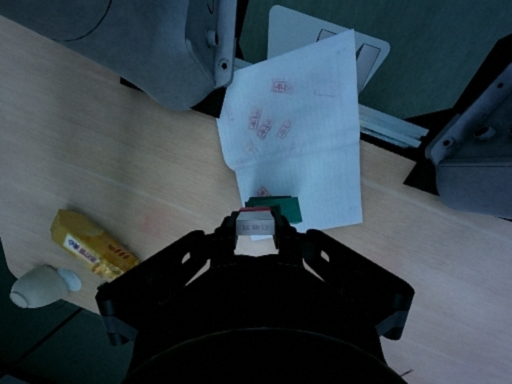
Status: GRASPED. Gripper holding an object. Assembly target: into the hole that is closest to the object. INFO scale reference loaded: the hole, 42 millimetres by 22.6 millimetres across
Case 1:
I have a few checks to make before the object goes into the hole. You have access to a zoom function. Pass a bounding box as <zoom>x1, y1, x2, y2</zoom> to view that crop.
<zoom>210, 150, 310, 250</zoom>
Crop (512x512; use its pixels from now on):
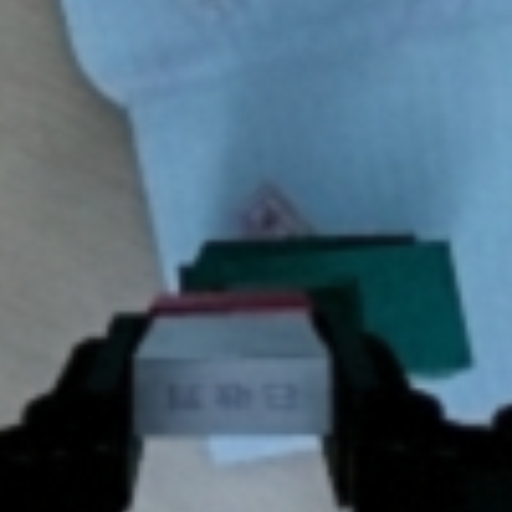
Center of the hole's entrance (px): (288, 318)
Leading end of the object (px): (231, 328)
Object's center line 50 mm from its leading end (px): (231, 376)
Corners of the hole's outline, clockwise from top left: (208, 286), (356, 272), (369, 351), (216, 367)
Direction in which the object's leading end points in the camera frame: [-0.01, -0.03, 1.00]
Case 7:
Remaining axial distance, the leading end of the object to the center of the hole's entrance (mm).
Hard to tell from nearly end-on: probably 9 to 31 mm. A side view would help.
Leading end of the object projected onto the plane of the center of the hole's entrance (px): (230, 338)
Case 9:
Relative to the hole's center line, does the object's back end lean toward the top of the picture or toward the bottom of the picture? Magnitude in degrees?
Down, 21°
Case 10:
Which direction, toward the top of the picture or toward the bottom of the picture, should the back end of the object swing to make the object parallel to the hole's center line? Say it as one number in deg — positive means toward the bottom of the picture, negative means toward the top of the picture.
-21
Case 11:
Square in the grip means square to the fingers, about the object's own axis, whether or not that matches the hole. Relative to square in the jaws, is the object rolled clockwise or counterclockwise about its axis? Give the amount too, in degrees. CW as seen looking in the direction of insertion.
0°
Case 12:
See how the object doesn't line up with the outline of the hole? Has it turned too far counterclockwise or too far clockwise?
clockwise
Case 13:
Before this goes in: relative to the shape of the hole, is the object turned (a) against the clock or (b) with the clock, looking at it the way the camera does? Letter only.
b
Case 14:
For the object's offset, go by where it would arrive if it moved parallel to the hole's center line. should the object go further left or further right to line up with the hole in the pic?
further right
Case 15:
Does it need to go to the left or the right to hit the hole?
right
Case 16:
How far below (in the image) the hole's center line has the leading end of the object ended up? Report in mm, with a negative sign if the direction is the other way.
5.7
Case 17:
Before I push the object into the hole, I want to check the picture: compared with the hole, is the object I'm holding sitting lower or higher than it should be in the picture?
lower
